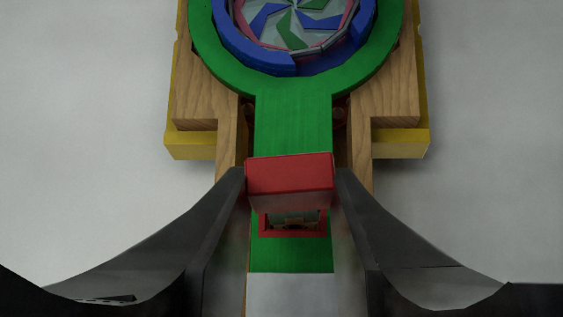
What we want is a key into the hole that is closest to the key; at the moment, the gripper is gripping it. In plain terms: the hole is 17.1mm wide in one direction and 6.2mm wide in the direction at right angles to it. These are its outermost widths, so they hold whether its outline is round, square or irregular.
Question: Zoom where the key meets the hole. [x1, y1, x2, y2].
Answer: [250, 150, 360, 260]
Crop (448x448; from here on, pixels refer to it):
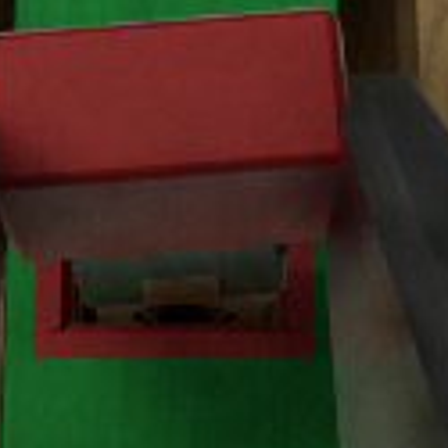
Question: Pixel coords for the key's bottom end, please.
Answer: [183, 280]
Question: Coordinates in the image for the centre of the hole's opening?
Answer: [173, 286]
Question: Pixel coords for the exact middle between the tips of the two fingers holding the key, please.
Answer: [168, 50]
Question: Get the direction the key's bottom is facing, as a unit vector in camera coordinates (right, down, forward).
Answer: [0.05, 0.31, 0.95]
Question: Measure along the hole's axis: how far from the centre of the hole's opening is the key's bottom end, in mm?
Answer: Unclear from nearly end-on: probably 0 to 15 mm. A look from the side would help.
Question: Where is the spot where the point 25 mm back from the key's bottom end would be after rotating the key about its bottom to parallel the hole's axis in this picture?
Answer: [168, 190]
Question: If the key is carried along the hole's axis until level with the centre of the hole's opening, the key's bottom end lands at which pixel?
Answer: [184, 286]
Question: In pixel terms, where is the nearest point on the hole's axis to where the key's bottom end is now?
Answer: [172, 279]
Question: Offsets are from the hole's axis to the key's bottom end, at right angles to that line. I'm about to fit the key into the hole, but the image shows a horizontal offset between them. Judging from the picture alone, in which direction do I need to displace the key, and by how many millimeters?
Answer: Left, 1 mm.
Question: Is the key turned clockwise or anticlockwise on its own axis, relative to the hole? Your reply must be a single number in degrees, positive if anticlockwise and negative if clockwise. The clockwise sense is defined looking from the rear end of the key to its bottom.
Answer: 5
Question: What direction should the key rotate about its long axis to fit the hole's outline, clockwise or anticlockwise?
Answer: Clockwise
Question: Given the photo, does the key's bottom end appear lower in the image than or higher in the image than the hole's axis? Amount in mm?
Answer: 0 mm
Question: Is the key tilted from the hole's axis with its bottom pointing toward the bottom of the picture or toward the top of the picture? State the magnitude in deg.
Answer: Up, 2°
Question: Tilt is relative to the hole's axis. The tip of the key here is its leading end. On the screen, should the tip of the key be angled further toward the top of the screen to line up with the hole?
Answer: No
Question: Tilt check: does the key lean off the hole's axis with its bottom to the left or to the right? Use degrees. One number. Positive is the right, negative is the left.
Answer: -1
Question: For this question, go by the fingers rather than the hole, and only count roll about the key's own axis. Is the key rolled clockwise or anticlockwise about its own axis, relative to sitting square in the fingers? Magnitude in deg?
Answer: Anticlockwise, 5°
